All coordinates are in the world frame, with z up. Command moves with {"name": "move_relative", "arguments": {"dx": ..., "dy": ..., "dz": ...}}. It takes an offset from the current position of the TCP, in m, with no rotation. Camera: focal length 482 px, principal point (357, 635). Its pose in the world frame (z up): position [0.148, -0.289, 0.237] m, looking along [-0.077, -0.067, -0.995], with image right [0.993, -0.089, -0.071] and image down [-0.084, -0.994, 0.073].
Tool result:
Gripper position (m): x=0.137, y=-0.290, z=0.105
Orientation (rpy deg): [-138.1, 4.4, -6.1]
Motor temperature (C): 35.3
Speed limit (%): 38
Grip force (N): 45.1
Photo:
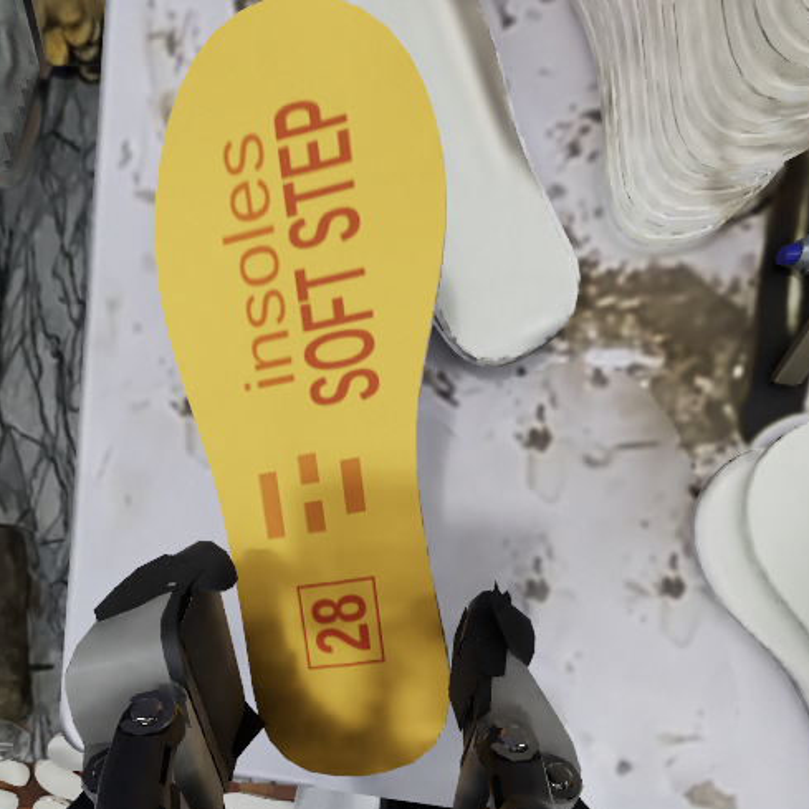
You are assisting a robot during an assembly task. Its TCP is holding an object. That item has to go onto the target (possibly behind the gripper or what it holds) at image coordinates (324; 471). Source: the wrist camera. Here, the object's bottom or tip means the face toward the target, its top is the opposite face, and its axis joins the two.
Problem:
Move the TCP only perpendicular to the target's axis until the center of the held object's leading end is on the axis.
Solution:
{"name": "move_relative", "arguments": {"dx": -0.001, "dy": -0.001, "dz": 0.000}}

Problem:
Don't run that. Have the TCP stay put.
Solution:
{"name": "move_relative", "arguments": {"dx": 0.000, "dy": 0.000, "dz": 0.000}}

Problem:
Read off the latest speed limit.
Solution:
38%
